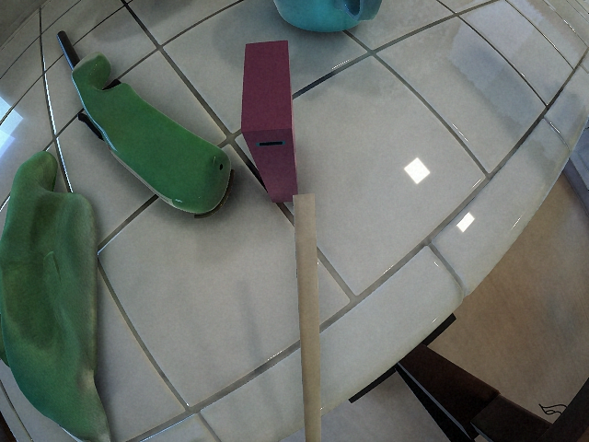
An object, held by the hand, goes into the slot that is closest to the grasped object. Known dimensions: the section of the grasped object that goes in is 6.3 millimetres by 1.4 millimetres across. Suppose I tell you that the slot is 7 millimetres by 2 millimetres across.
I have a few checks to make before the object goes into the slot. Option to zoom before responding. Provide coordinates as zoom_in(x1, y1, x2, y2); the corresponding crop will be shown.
zoom_in(210, 80, 390, 260)
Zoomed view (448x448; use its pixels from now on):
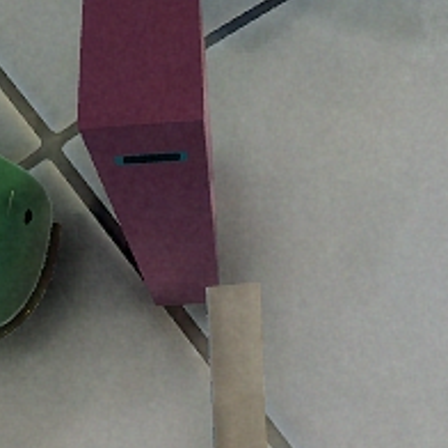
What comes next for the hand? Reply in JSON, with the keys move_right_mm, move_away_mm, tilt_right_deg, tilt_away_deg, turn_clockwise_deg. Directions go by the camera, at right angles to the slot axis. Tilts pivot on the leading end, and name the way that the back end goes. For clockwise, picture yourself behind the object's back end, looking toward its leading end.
{"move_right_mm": -8.9, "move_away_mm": -4.2, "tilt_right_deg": 0, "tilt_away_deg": -16, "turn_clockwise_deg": 0}
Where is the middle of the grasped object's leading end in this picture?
(232, 283)
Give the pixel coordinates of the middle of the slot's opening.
(151, 158)
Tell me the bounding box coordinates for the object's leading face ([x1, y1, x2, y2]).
[205, 282, 259, 285]
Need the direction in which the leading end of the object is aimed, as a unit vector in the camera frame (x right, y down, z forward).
[-0.05, -1.00, -0.08]
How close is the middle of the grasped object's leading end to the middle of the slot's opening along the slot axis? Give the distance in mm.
14.5 mm
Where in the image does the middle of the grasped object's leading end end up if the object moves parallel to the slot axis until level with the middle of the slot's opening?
(226, 170)
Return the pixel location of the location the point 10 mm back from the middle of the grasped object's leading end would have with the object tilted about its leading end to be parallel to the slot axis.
(237, 369)
